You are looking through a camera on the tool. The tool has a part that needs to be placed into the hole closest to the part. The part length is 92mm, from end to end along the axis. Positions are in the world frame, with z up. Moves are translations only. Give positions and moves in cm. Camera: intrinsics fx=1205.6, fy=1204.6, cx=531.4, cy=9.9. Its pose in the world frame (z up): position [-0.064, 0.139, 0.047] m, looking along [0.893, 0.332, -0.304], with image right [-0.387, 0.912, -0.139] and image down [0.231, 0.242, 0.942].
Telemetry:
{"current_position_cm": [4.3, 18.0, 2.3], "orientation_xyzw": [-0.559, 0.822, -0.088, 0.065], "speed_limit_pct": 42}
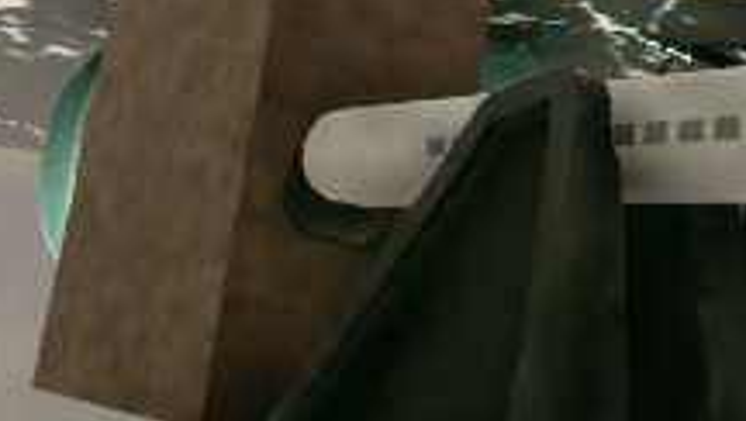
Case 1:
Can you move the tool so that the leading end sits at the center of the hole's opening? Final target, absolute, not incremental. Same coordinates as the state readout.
[5.0, 18.2, 2.6]
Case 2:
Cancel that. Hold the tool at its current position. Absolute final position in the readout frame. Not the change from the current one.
[4.3, 18.0, 2.3]
